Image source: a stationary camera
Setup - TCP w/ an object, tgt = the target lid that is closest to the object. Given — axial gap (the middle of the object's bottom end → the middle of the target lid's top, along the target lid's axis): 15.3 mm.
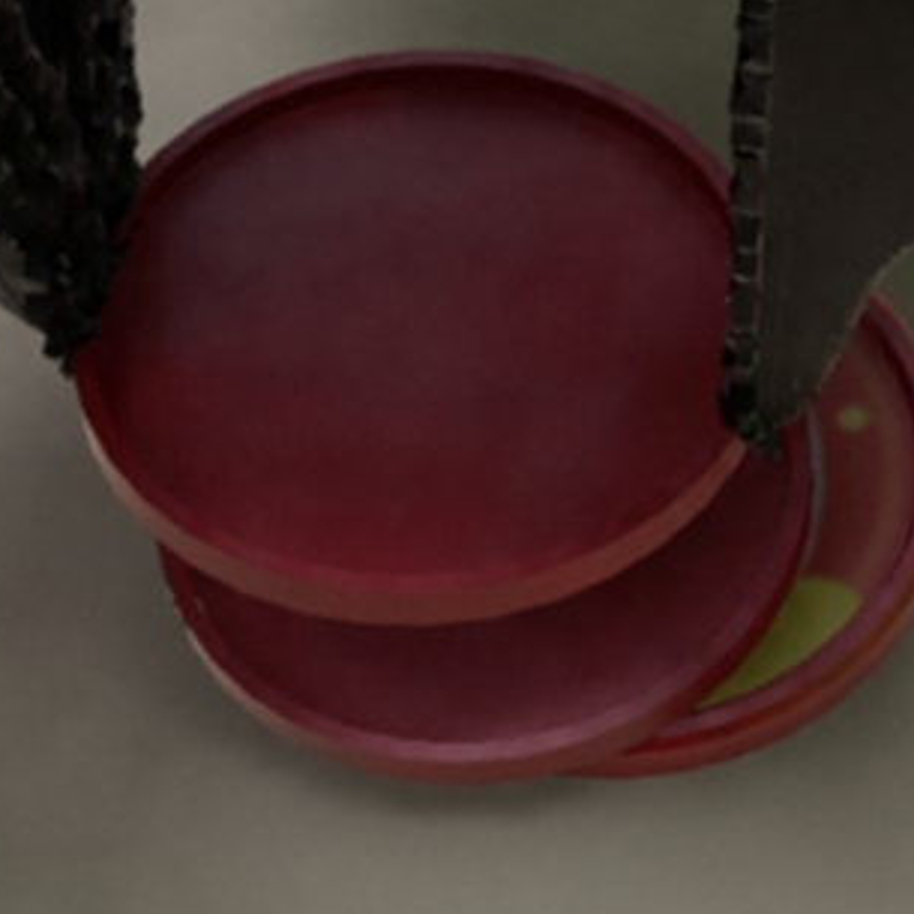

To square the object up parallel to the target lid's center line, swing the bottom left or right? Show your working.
Bottom at [422, 345]
10 mm back along its center line: [414, 252]
If it were straight, that would be at [402, 261]
The difference has a component of 13.9 px right
At about 14.52 px/mm, that's 13.9 / 14.52 = 1.0 mm
Its top leans asin(1.0 / 10) = 6° that way, so its bottom points left
So: Right

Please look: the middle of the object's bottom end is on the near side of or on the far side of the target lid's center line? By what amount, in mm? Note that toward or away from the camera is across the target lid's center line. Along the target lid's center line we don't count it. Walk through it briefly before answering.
Bottom at [422, 345], target lid at [477, 469]
Gap along the axis ≈ 15.3 mm
Pushed straight on, it lands at [449, 463]
Its miss has a component of 11.9 px to the far side
Scale that way ≈ 10.96 px/mm
Offset = 11.9 / 10.96 = 1.1 mm
So: Far side, 1.1 mm

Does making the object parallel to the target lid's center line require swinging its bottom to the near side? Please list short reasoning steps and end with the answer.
If it were straight, the object would be seen about 36° from end-on
It's seen about 40° from end-on
Its top leans 40 - 36 = 4° to the far side, so its bottom points to the near side
So: No

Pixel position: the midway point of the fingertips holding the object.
[425, 325]

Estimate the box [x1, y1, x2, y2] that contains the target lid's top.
[152, 205, 811, 760]

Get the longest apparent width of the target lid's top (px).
661 px

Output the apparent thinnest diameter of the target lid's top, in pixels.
543 px

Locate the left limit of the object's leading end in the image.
[78, 403]

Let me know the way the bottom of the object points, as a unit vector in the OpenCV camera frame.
[0.09, 0.54, 0.84]

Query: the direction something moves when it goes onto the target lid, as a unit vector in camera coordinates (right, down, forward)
[0.18, 0.47, 0.86]

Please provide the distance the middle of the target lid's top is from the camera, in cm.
24.9 cm
